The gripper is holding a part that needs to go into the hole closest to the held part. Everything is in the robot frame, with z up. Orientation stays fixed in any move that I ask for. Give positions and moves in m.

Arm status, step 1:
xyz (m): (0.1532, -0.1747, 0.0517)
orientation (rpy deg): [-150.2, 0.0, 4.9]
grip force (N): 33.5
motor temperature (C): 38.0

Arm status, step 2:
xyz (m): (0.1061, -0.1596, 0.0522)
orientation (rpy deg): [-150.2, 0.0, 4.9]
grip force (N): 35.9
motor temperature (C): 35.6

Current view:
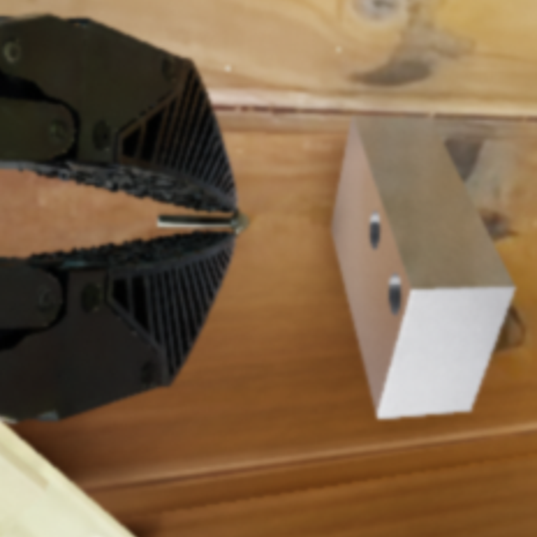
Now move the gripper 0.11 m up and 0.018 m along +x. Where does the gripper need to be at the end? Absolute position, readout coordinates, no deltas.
(0.1241, -0.1596, 0.1622)

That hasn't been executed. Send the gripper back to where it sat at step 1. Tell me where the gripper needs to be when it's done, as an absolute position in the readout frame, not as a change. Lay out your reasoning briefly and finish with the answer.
Now at (0.1061, -0.1596, 0.0522)
Move by (0.0471, -0.0151, -0.0005)
x: 0.1061 + 0.0471 = 0.1532
y: -0.1596 - 0.0151 = -0.1747
z: 0.0522 - 0.0005 = 0.0517
Final answer: (0.1532, -0.1747, 0.0517)
